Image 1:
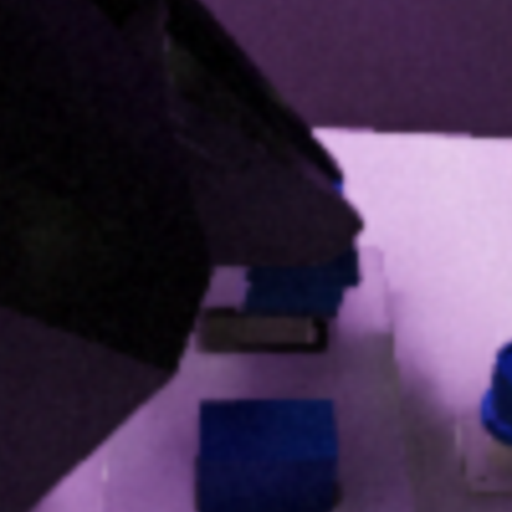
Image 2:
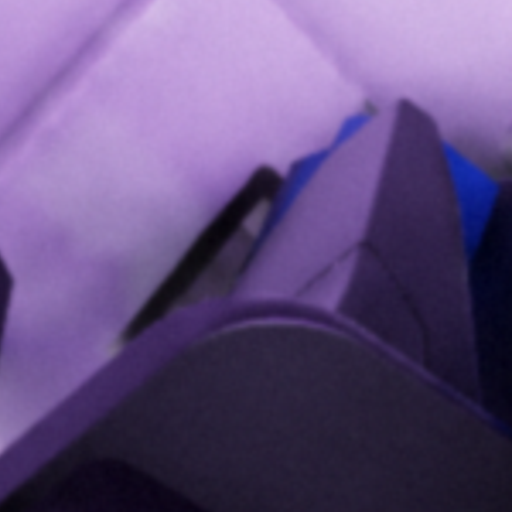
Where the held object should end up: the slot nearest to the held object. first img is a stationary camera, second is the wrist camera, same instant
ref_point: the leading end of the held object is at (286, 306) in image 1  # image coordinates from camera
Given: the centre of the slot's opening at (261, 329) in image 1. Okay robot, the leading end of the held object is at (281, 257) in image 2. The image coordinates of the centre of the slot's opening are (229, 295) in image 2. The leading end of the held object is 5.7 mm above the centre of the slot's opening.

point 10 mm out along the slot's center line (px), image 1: (262, 291)
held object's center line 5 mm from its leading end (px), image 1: (292, 286)
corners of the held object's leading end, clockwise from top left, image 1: (234, 292), (329, 296), (336, 320), (239, 316)
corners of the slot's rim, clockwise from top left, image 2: (265, 193), (314, 245), (192, 399), (139, 347)
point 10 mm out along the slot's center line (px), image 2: (280, 298)
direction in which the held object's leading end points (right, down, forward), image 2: [-0.63, 0.24, 0.74]
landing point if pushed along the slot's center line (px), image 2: (252, 256)
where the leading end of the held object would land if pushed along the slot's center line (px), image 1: (284, 326)
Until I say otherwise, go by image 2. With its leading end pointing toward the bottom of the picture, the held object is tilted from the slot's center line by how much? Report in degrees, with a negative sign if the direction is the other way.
11
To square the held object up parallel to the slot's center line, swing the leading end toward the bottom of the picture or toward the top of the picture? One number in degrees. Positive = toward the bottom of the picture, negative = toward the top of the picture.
-11
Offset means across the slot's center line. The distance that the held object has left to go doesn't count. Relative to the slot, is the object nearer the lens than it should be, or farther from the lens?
Farther
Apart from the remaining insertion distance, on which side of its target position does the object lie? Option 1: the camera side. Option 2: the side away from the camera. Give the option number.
2
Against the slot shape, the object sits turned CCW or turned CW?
CCW
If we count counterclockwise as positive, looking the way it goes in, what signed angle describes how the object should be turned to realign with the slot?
-9°
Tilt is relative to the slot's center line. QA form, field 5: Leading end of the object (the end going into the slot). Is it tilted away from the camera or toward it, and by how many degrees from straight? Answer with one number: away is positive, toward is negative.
-4°
